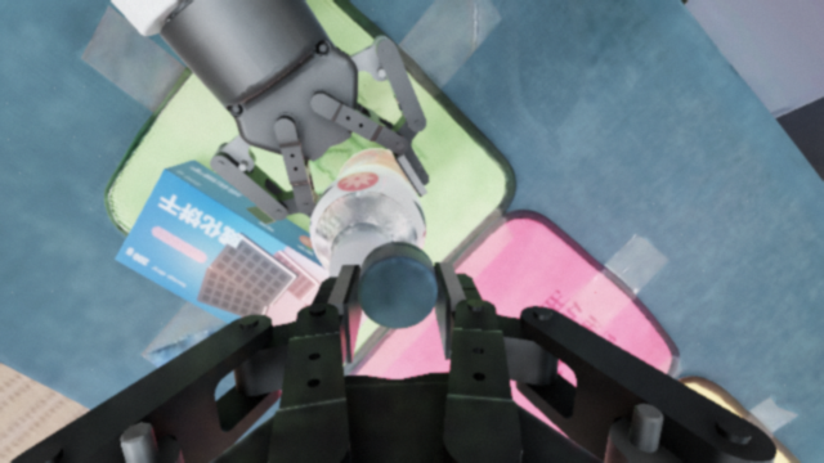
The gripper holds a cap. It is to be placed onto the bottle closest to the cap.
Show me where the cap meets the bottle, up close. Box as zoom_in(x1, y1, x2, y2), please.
zoom_in(300, 130, 550, 380)
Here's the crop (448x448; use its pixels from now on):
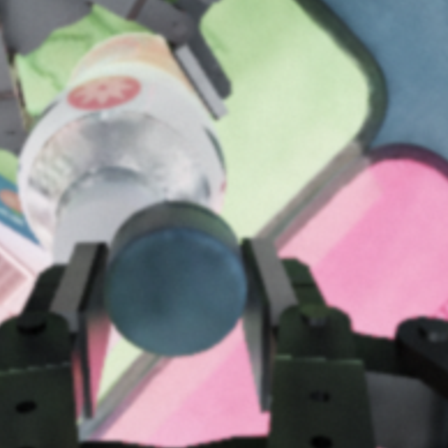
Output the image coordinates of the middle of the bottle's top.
(108, 252)
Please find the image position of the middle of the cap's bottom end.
(175, 263)
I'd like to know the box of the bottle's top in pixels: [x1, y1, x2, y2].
[52, 200, 163, 303]
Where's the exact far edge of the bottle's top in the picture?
(103, 303)
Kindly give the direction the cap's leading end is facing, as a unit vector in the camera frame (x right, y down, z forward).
[-0.04, -0.29, 0.95]
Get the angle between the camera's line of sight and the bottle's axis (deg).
23 degrees
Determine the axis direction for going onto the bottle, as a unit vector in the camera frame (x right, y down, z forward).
[-0.04, -0.29, 0.95]
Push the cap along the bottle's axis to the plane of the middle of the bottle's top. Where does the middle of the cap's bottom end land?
(175, 254)
